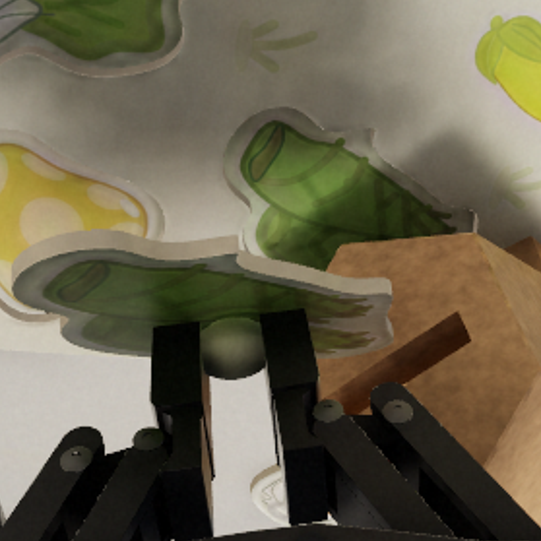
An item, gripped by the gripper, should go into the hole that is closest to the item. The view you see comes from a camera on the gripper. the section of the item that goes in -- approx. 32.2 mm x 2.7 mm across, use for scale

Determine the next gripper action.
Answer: Swing the item's tail end 4 degrees toward the top of the picture, pivoting on its leading end. Twist it 16 degrees counterclockwise, as seen from its tail end. Shift the item 4.2 mm toward the bottom of the picture and 2.1 mm to the far side. Then push it straight in.
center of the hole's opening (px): (391, 372)
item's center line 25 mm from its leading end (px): (295, 323)
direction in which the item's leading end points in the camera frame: [0.56, 0.23, 0.79]
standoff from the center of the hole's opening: 11.4 mm
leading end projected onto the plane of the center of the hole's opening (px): (406, 355)
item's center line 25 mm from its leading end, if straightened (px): (297, 314)
